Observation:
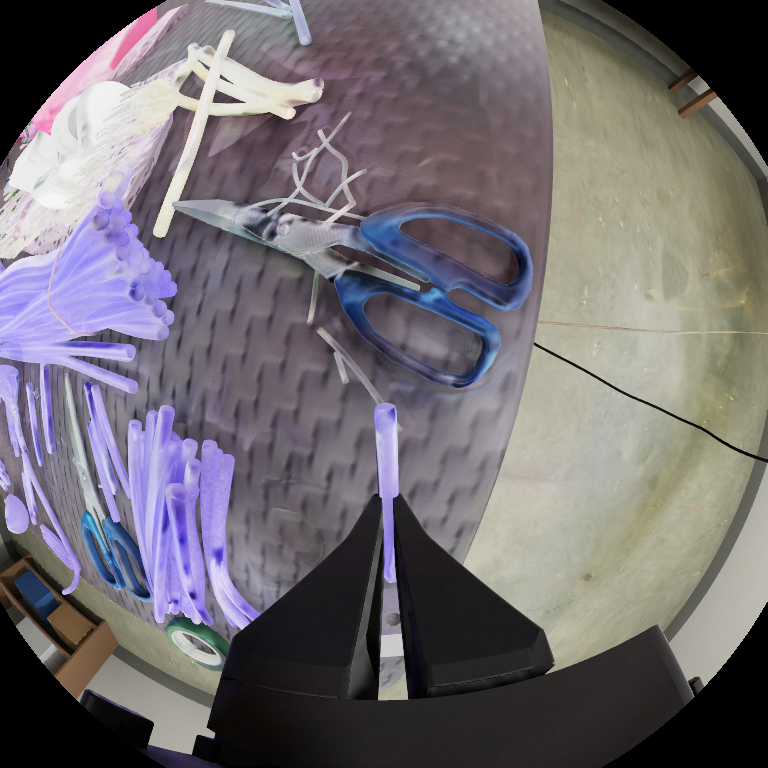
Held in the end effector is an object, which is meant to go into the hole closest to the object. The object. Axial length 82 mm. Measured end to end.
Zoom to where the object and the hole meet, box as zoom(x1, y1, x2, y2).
zoom(320, 520, 450, 650)
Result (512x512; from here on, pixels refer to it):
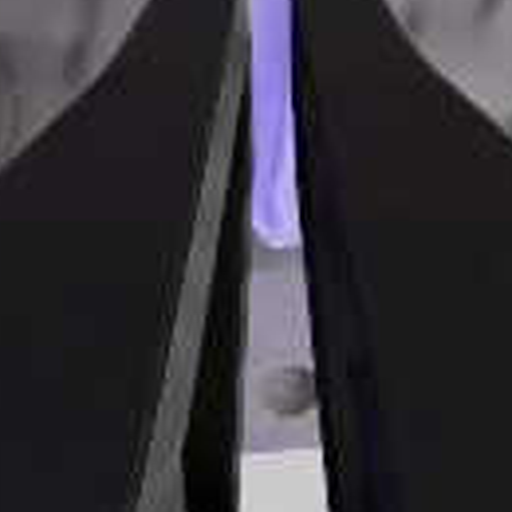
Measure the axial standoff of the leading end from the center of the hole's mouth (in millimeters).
30.2
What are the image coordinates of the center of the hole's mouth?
[290, 390]
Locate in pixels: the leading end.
[283, 232]
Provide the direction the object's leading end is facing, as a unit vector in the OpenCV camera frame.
[0.04, 0.96, 0.28]
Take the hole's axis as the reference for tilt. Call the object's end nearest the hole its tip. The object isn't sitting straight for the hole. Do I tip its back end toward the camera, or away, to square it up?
Toward
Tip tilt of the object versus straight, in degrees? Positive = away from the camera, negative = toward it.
-4°
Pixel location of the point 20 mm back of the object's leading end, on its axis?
[278, 117]
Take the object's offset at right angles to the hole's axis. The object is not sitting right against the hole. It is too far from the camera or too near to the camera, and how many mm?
Too far from the camera, by 6.5 mm.
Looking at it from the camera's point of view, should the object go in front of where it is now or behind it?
front
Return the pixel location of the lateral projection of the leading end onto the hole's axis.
[288, 279]
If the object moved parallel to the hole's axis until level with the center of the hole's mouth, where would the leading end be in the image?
[286, 349]
